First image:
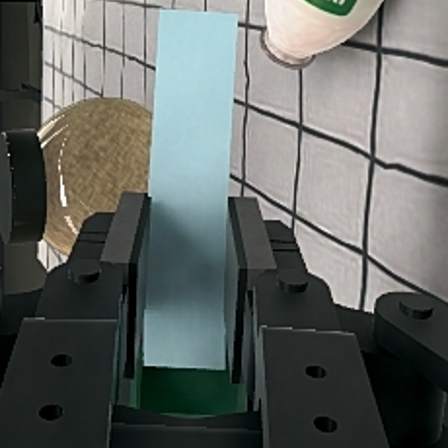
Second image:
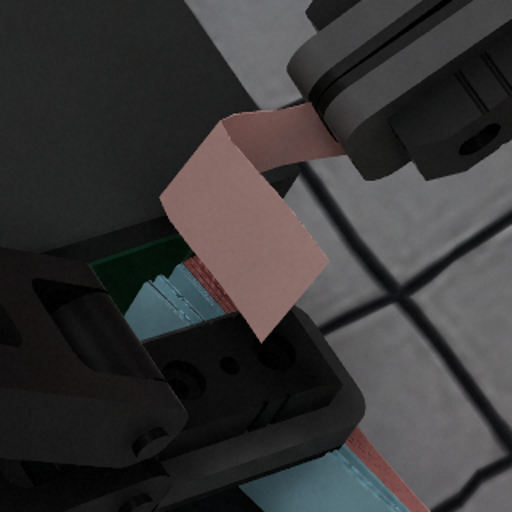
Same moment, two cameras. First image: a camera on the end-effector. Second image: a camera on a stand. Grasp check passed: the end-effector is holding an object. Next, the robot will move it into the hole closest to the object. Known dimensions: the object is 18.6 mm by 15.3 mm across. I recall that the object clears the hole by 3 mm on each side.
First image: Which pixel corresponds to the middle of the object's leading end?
(182, 353)
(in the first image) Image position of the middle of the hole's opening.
(193, 381)
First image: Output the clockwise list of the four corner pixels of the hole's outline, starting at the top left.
(139, 349), (246, 355), (255, 417), (132, 411)
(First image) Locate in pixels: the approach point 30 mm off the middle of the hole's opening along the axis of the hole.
(202, 250)
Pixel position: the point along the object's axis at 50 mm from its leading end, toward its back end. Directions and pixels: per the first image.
(194, 126)
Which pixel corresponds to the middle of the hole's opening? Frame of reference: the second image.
(112, 298)
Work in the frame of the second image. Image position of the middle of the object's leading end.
(159, 295)
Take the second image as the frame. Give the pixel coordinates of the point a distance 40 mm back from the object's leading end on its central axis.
(347, 500)
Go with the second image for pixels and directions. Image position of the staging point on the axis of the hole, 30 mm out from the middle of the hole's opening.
(222, 466)
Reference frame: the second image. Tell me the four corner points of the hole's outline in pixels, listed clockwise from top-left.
(83, 266), (202, 230), (140, 328), (24, 366)
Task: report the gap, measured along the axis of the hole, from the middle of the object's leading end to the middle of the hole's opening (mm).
3.1 mm
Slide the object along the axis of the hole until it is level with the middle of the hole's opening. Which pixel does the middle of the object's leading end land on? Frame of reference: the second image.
(148, 278)
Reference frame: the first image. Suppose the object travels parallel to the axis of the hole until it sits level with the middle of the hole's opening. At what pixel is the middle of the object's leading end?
(181, 365)
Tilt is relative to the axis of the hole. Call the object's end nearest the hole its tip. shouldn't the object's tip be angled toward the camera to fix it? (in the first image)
no
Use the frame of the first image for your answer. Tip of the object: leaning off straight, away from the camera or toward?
Toward
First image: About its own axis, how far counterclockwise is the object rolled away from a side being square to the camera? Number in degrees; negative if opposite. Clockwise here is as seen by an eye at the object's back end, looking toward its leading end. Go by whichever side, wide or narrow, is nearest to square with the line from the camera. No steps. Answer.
2
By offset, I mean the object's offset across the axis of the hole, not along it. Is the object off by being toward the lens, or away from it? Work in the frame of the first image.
Away from the lens, 5.2 mm.
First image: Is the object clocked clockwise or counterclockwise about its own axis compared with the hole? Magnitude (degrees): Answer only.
0°
